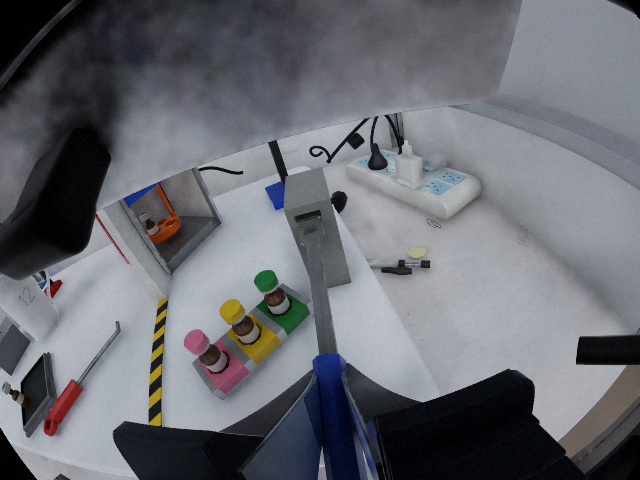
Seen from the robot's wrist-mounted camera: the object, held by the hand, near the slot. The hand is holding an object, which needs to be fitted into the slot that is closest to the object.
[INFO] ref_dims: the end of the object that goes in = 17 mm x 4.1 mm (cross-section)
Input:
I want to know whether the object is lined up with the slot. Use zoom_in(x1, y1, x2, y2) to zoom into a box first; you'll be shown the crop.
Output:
zoom_in(270, 200, 370, 300)
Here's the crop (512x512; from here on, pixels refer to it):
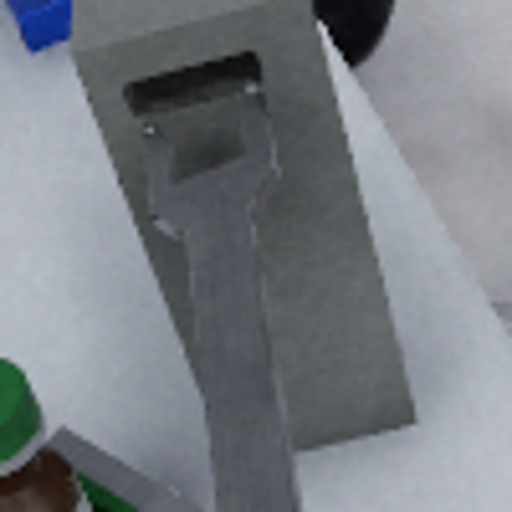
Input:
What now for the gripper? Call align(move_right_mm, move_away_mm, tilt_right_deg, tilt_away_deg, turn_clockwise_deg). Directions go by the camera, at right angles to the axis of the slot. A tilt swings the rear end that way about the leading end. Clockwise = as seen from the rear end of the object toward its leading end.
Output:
align(-0.7, -2.2, -1, -5, 9)
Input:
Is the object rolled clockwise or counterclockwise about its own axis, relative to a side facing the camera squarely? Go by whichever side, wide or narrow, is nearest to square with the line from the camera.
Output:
counterclockwise
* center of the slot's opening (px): [193, 85]
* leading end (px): [201, 106]
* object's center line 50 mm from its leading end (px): [241, 394]
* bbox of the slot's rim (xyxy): [123, 51, 262, 116]
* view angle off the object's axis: 37°
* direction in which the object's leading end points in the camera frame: [-0.11, -0.65, 0.75]
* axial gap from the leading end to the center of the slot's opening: 2 mm
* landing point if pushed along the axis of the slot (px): [200, 98]
